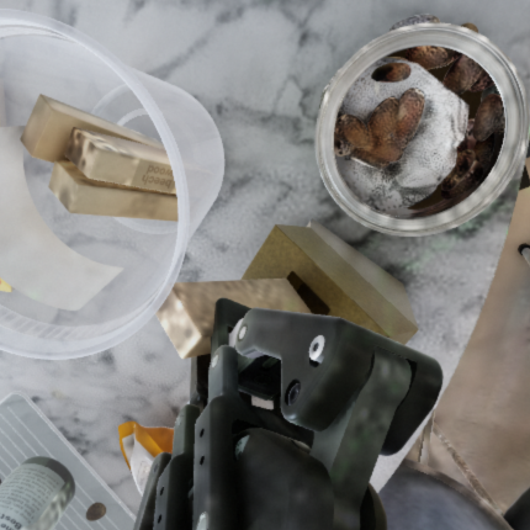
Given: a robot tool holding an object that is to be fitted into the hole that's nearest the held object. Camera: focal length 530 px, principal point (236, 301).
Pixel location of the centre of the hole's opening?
(301, 302)
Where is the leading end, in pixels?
(291, 307)
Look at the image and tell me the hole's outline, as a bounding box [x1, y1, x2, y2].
[273, 269, 331, 336]
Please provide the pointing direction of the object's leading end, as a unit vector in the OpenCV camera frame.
[0.65, -0.06, 0.76]
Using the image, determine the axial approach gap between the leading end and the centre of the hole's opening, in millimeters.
4.7 mm
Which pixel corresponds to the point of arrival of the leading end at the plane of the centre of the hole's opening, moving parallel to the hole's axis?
(297, 307)
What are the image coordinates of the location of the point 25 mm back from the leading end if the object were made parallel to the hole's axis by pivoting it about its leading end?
(258, 311)
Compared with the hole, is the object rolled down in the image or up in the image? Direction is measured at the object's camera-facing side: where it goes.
Down
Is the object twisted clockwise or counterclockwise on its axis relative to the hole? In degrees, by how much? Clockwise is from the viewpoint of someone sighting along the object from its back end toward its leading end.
Clockwise, 8°
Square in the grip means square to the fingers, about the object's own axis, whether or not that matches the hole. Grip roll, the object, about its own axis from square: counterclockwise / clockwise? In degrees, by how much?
Clockwise, 9°
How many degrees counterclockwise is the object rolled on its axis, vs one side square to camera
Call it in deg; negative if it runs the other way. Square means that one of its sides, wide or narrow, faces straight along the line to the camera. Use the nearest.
34
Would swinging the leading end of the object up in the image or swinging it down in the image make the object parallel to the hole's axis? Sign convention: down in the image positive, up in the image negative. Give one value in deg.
0
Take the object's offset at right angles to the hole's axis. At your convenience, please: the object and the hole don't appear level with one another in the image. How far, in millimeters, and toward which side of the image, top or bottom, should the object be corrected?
Toward the top, 1.8 mm
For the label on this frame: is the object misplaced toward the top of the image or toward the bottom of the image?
Bottom
